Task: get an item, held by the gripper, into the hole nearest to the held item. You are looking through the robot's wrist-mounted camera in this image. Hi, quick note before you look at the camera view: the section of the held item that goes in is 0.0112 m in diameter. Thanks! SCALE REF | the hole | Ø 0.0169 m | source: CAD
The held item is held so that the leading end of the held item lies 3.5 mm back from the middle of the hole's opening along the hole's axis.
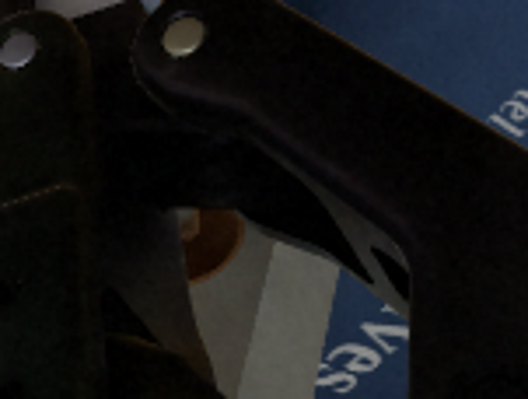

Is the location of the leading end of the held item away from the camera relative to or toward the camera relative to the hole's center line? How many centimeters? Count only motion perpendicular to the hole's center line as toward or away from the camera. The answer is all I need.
toward, 0.18 cm

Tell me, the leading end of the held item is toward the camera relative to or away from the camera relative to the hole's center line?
toward
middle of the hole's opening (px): [191, 236]
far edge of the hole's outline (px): [171, 205]
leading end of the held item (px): [189, 230]
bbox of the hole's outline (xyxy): [145, 195, 239, 281]
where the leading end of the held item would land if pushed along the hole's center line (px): [197, 242]
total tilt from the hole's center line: 5°
